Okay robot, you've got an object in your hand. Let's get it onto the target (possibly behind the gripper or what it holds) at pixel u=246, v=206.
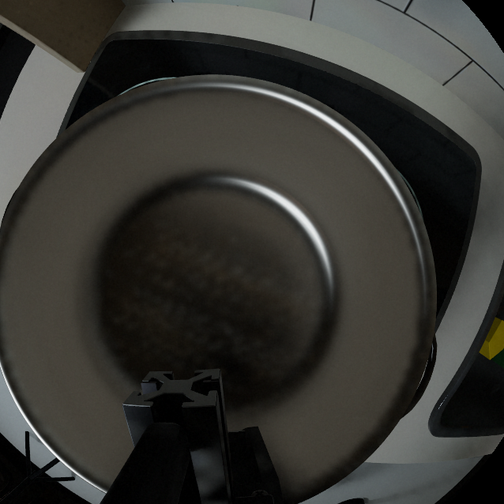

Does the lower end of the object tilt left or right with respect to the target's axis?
left

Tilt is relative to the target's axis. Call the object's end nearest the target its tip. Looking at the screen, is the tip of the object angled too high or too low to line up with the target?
Too low

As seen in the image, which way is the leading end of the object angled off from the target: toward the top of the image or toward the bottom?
bottom

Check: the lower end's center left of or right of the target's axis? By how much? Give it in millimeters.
13.3 mm left

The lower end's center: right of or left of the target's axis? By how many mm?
13.3 mm left

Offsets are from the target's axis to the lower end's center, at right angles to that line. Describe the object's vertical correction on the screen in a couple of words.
Move it up

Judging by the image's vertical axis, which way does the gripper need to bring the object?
Up
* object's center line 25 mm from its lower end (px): (200, 299)
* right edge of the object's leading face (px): (328, 301)
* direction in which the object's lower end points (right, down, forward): [0.11, 0.20, 0.97]
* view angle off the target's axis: 5.6°
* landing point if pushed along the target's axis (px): (218, 284)
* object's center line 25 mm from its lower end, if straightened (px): (191, 320)
